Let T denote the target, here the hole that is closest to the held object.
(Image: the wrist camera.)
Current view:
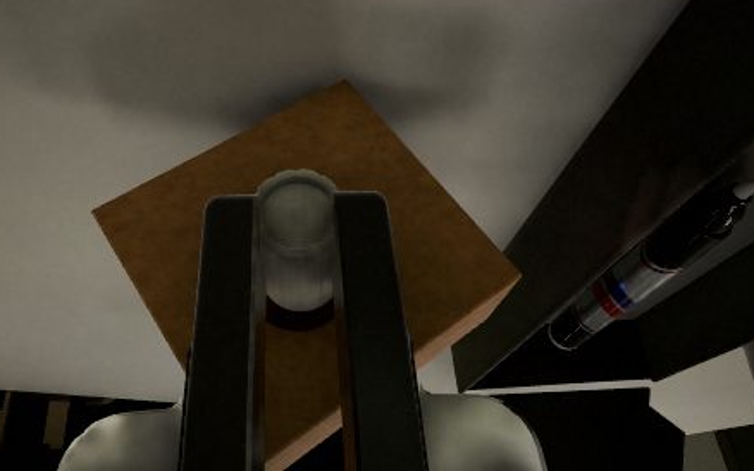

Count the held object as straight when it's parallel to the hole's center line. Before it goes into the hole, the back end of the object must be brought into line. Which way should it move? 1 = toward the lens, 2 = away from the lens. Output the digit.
2
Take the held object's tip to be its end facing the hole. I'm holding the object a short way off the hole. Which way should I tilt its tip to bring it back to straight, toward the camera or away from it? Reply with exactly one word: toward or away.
toward
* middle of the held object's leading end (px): [301, 271]
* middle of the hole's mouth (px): [298, 278]
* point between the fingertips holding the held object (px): [298, 235]
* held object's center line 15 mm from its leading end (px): [299, 243]
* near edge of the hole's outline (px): [298, 331]
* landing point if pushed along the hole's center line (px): [301, 277]
